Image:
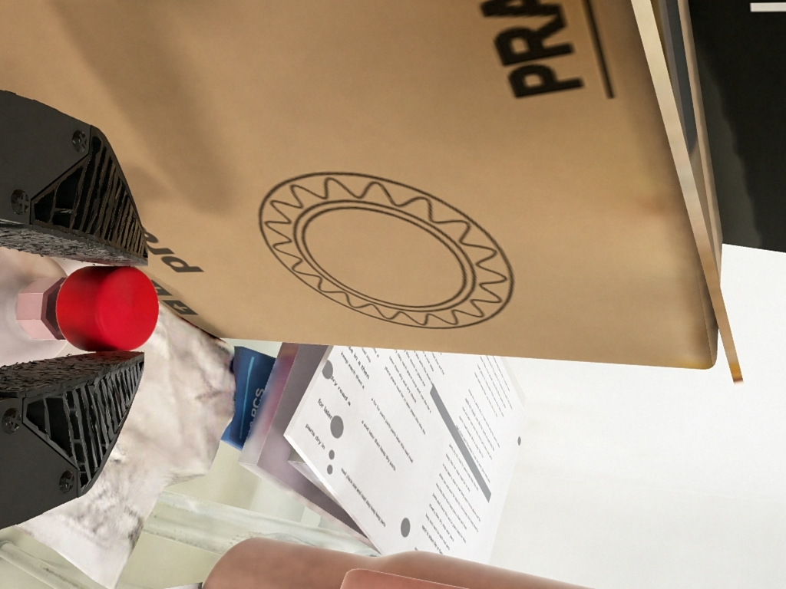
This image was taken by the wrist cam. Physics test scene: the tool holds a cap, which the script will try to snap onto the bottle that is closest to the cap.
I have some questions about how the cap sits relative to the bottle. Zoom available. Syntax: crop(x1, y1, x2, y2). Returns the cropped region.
crop(0, 240, 140, 380)
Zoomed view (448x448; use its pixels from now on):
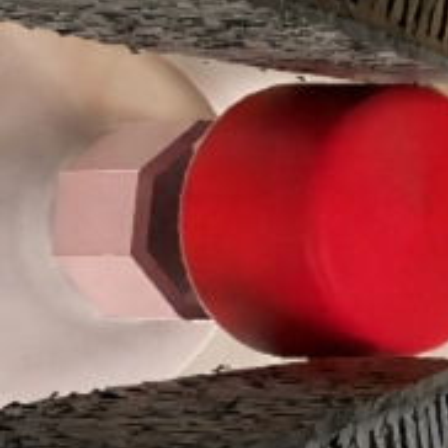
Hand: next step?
Tilt the cap's rear end 9° toward the camera, pivoting on its leading end. Then push it straight on.
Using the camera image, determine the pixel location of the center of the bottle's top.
[229, 220]
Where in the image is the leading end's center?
[284, 220]
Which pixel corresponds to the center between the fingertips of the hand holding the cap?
[420, 220]
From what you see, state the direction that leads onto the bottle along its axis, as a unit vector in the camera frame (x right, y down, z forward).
[-0.86, 0.01, 0.51]
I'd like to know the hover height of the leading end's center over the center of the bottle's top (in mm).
7.3 mm
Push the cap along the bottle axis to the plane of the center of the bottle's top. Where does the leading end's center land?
[232, 220]
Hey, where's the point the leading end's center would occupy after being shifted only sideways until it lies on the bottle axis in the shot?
[281, 221]
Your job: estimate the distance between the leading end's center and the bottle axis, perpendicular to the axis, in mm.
0.3 mm
